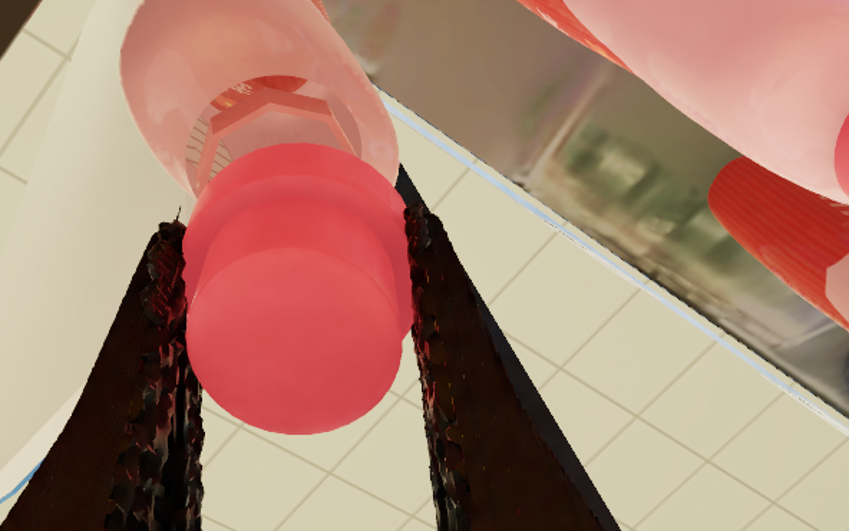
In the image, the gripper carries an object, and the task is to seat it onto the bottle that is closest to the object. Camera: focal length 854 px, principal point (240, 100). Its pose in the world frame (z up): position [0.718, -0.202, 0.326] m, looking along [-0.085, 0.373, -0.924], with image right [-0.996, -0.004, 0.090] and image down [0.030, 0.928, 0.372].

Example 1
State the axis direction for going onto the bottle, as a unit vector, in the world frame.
[0.00, 0.00, -1.00]
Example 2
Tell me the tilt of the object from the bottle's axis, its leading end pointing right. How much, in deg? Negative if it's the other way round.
9
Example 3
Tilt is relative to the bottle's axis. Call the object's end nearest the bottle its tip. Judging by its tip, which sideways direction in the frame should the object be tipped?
Left
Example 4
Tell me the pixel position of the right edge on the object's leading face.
(414, 227)
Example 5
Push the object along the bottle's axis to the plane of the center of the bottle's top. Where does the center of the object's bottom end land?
(278, 177)
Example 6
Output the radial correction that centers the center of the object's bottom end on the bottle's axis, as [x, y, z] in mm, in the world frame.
[-0.2, 0.1, 0.0]
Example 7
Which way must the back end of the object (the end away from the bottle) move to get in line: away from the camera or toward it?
Away from the camera
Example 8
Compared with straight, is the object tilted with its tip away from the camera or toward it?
It's tilted with its tip away from the camera.
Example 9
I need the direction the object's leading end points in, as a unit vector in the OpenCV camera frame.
[0.10, -0.28, 0.95]
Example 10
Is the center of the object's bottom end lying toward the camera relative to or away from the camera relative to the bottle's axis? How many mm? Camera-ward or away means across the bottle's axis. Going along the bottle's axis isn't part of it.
0 mm
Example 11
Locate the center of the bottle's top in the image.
(279, 178)
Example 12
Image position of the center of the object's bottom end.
(300, 252)
